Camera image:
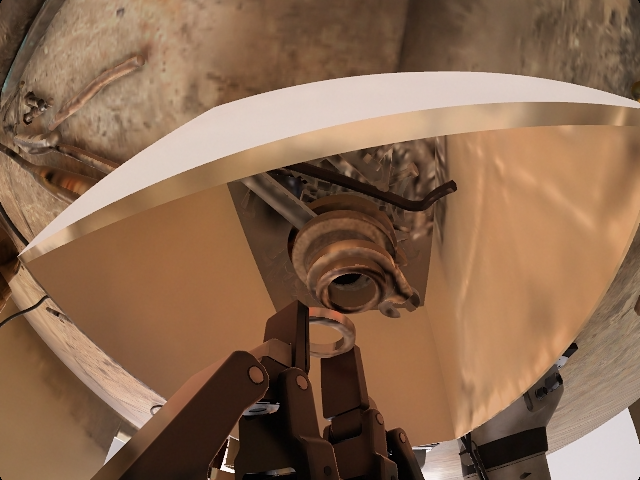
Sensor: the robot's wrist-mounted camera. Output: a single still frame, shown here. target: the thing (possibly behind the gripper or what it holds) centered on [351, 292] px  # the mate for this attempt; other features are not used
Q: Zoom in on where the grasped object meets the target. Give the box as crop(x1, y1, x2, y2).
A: crop(200, 230, 400, 430)
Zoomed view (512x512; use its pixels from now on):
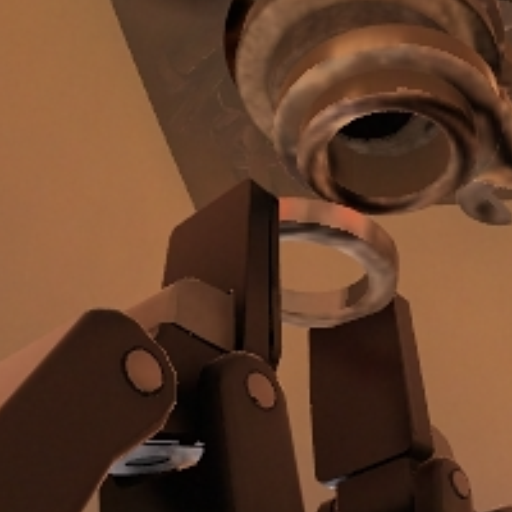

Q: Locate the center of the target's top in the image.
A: (389, 161)

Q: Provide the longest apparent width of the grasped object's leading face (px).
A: 187

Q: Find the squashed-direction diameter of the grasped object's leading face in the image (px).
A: 106

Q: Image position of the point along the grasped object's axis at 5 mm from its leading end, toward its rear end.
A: (301, 278)

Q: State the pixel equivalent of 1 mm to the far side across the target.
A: 3.5

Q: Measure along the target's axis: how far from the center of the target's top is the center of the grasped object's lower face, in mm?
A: 16.1 mm

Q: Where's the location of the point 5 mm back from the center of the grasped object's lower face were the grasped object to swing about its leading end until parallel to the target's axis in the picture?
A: (302, 278)

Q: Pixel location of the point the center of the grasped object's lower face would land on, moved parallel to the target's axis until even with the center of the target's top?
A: (311, 195)

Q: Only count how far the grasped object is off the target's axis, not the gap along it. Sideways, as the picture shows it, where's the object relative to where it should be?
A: Too far left

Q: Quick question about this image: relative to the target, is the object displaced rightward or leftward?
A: It's displaced leftward.

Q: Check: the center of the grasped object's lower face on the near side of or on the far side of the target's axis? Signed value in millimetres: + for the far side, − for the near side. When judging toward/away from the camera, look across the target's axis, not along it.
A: 11.7

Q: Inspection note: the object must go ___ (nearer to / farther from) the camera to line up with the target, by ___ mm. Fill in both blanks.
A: Nearer to, 11.7 mm

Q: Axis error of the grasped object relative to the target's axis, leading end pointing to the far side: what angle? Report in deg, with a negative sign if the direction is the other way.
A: -1
